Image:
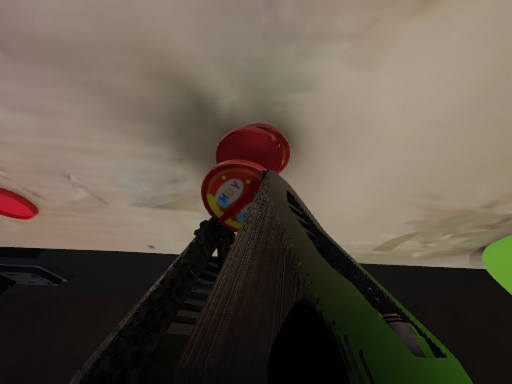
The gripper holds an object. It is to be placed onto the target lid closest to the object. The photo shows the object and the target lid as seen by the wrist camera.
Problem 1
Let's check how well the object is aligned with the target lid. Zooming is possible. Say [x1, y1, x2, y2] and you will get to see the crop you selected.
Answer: [160, 110, 350, 300]
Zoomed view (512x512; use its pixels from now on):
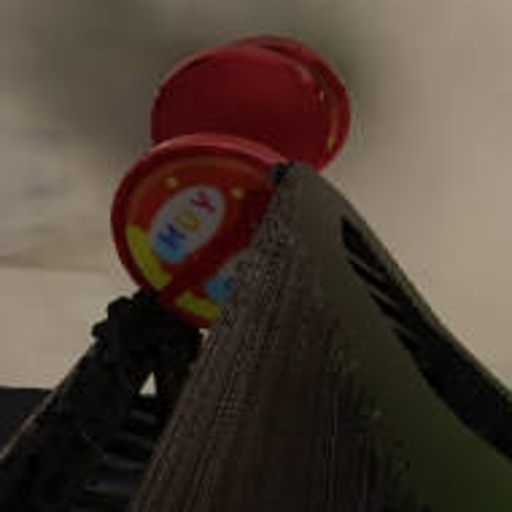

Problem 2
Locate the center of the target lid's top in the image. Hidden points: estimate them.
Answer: (240, 138)

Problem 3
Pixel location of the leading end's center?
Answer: (223, 240)

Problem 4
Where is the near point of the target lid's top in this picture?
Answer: (248, 50)

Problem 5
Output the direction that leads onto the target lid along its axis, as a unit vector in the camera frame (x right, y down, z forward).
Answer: [0.01, -0.70, 0.72]

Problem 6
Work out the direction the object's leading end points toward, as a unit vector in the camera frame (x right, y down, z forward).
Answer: [0.21, -0.51, 0.83]

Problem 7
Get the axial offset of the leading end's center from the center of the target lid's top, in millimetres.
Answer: 37

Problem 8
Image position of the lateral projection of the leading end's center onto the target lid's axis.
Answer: (233, 234)

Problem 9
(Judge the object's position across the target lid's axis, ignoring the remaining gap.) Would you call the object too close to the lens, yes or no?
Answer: No

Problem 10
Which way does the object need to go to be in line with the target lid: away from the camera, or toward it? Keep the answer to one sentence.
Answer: It needs to go toward the camera.

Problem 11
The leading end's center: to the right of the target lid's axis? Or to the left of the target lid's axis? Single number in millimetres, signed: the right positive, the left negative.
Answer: -2

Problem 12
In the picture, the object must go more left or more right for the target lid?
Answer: More right

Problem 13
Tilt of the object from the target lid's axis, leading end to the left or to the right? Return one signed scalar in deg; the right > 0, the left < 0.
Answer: 13

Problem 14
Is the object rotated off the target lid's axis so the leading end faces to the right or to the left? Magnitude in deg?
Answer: 13° right

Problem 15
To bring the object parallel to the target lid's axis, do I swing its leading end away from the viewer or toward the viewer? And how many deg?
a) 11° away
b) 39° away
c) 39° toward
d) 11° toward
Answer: d

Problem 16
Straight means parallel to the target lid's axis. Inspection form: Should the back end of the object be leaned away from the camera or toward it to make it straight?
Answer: The back end should be leaned 11° away from the camera.
